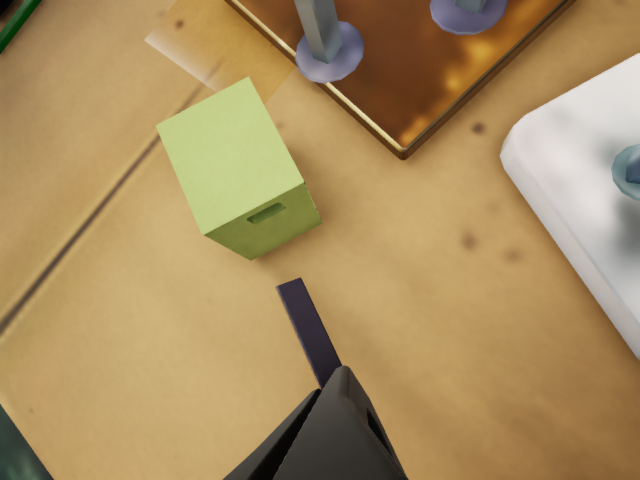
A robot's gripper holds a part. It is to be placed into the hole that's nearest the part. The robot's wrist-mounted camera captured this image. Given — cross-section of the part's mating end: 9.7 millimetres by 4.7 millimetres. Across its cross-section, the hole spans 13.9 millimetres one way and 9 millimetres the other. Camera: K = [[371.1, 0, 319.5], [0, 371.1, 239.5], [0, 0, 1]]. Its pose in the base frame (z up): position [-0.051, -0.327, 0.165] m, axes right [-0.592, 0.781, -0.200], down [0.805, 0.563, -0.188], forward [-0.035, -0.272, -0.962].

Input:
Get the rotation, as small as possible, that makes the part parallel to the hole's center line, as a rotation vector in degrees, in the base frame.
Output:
[-1, 0, 1]
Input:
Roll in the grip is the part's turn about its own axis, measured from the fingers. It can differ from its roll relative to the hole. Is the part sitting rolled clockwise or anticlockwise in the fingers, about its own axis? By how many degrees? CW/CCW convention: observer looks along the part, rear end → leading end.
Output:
36° clockwise
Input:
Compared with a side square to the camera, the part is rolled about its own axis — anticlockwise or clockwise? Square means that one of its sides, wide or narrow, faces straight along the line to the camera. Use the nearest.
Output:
clockwise
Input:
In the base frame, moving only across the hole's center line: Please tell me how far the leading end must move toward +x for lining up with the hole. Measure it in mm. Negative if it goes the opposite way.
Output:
-3
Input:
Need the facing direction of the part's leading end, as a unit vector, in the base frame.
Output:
[-0.45, -0.89, -0.02]
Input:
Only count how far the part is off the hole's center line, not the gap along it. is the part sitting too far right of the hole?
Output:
no
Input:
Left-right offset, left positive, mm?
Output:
3 mm
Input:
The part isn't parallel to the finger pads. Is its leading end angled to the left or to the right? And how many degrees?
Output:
0°
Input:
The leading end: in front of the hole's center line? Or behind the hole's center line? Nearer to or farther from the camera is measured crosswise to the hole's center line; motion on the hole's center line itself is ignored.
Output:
in front
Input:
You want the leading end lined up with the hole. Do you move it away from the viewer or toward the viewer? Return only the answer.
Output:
away
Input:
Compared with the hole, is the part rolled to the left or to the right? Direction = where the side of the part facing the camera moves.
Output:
right
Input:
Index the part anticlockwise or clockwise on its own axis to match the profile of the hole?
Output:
anticlockwise
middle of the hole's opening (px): (266, 213)
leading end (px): (287, 281)
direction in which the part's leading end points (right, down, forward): [-0.43, -0.86, 0.28]
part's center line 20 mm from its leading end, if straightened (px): (314, 337)
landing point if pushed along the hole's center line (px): (256, 215)
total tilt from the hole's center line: 1°
